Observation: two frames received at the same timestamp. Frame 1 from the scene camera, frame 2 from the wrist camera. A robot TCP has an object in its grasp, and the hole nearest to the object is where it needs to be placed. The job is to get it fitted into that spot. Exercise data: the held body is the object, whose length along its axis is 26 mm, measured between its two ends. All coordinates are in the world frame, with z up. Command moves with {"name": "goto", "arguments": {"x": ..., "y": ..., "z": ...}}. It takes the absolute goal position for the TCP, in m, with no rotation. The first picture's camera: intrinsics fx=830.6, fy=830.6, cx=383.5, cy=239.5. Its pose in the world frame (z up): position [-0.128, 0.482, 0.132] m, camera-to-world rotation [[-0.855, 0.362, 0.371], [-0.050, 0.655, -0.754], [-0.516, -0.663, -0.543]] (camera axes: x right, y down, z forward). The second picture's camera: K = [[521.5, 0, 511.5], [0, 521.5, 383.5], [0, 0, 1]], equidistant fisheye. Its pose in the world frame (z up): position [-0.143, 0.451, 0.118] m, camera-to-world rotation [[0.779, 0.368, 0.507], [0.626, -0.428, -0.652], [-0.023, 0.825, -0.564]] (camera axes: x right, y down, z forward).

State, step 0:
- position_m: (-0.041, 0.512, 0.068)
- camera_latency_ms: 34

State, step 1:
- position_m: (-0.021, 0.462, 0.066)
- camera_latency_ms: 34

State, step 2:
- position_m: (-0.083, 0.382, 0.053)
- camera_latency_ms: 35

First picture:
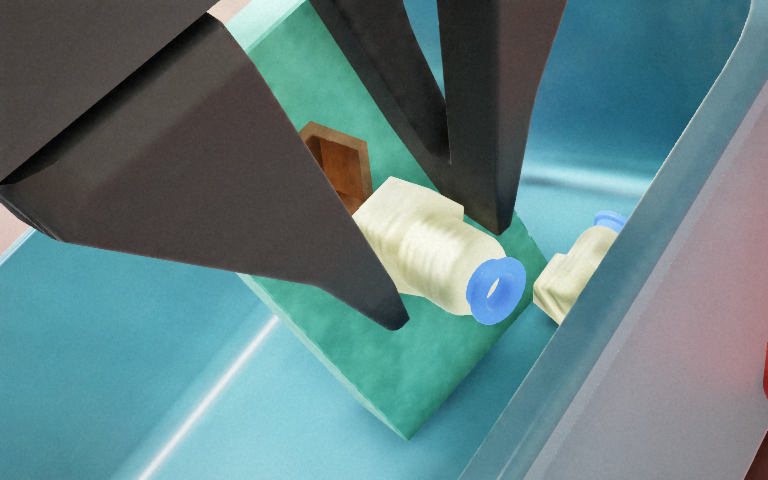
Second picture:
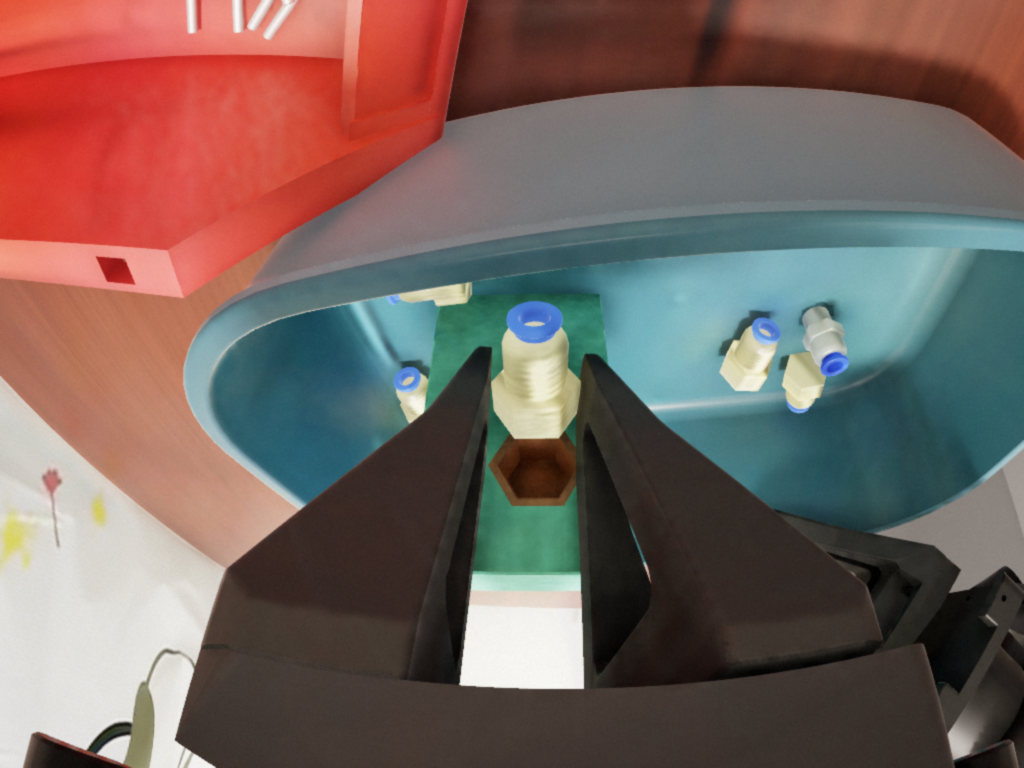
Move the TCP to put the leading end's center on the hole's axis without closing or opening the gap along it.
{"name": "goto", "arguments": {"x": -0.083, "y": 0.382, "z": 0.057}}
